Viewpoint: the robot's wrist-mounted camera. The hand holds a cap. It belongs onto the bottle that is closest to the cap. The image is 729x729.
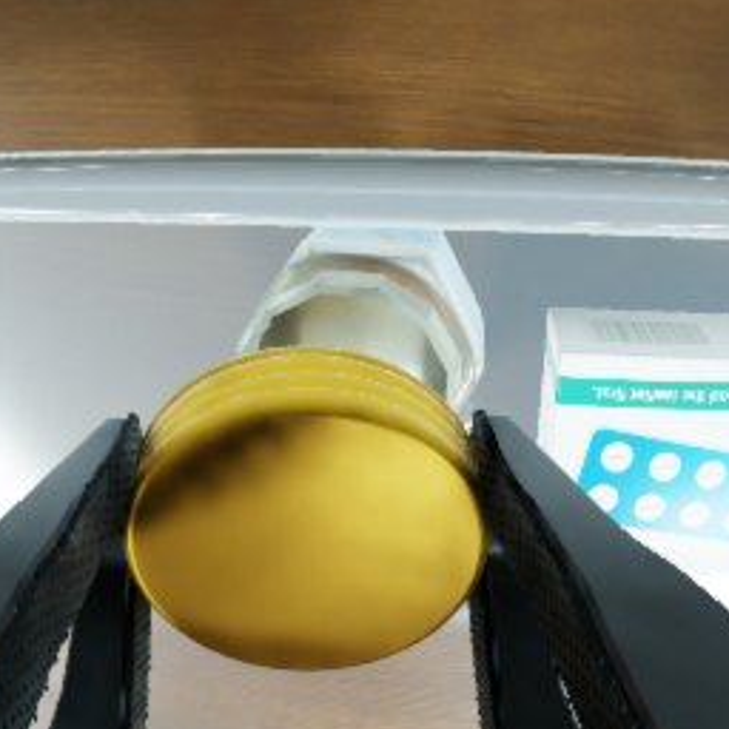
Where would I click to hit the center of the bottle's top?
(345, 391)
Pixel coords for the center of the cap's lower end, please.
(306, 495)
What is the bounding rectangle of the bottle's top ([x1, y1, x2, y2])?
[237, 284, 457, 488]
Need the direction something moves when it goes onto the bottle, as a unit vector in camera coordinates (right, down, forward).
[0.16, -0.22, 0.96]
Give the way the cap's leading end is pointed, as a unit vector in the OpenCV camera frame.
[-0.03, -0.35, 0.94]
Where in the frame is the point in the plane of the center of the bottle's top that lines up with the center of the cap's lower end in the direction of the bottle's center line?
(347, 390)
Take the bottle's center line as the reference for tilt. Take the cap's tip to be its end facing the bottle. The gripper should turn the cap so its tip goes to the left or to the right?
So the tip goes to the right.
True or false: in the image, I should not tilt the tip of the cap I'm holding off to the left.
True
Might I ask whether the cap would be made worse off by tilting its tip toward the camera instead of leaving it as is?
Yes
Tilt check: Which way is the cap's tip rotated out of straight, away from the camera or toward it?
The tip is rotated 4° toward the camera.
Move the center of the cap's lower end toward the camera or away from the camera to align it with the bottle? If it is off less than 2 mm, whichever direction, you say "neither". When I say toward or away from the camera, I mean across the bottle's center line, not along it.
neither
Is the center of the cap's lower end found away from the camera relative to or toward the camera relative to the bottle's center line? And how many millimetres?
toward, 0.3 mm
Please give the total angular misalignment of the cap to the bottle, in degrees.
13 degrees
